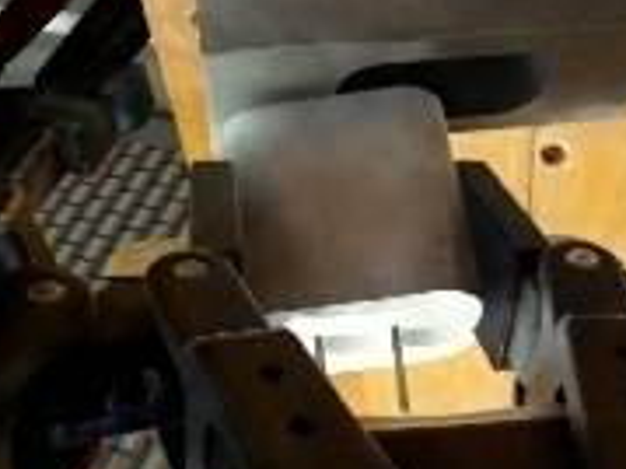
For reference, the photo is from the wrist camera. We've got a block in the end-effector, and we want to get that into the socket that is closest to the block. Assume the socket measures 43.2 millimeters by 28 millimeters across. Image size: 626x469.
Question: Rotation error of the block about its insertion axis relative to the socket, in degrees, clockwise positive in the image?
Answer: -9
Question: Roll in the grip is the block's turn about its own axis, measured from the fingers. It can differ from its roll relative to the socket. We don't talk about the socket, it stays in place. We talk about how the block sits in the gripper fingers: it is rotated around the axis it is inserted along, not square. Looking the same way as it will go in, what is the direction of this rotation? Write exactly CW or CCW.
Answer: CCW
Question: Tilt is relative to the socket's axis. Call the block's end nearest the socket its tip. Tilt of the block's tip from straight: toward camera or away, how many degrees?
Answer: Away, 15°
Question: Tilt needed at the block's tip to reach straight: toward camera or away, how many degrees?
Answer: Toward, 15°
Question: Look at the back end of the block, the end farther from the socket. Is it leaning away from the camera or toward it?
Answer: Toward it
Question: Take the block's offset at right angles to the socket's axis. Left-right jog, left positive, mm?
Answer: -22.5 mm
